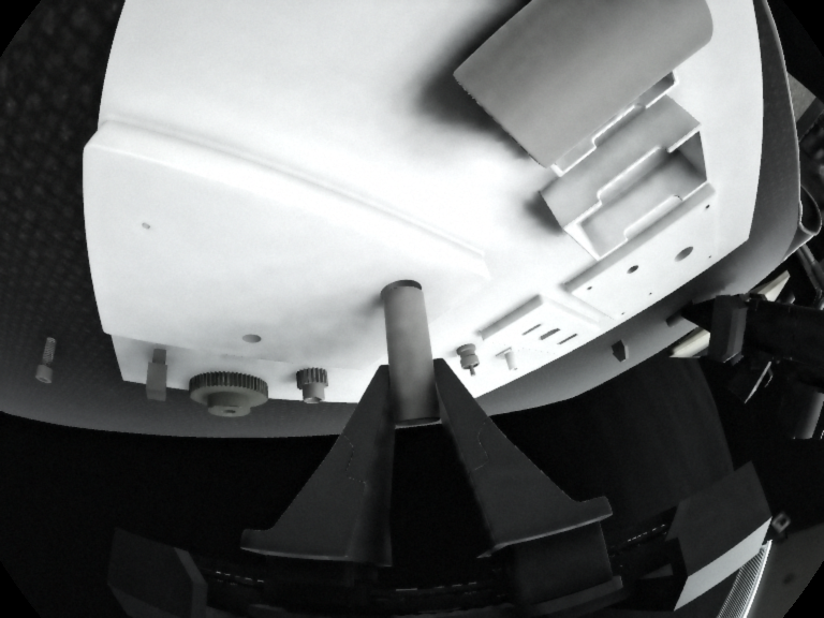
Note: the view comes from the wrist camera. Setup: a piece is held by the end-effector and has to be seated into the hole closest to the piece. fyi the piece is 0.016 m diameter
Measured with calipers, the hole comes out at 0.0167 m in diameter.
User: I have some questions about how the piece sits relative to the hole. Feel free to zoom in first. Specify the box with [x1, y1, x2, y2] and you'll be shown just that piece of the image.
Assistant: [350, 230, 540, 420]
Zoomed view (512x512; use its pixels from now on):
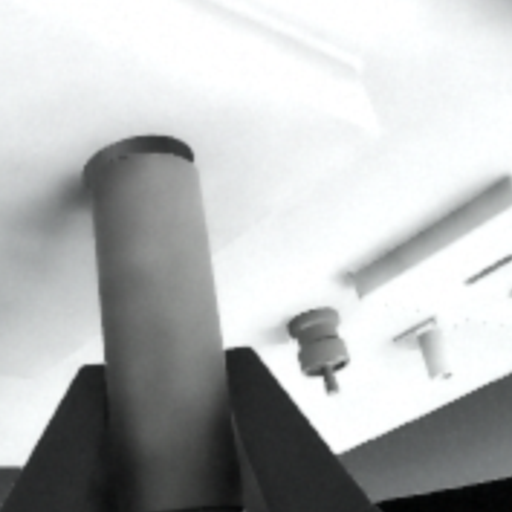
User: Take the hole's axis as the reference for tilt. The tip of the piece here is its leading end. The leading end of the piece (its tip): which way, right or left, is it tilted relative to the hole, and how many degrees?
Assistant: Right, 6°
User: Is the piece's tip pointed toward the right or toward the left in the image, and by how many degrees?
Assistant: Toward the right, 6°
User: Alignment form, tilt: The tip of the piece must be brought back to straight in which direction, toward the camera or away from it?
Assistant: The tip must be brought back 3° away from the camera.
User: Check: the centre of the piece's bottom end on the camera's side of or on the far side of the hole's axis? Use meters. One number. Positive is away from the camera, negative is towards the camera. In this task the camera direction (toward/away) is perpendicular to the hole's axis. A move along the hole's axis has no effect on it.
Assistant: -0.0017
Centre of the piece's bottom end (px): x=144, y=178
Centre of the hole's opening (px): x=138, y=169
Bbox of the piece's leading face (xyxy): [90, 150, 199, 203]
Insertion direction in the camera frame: [-0.20, -0.85, 0.48]
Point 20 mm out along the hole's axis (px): x=164, y=288
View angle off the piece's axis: 62 degrees
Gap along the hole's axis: 0.0029 m
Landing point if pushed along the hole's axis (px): x=141, y=162
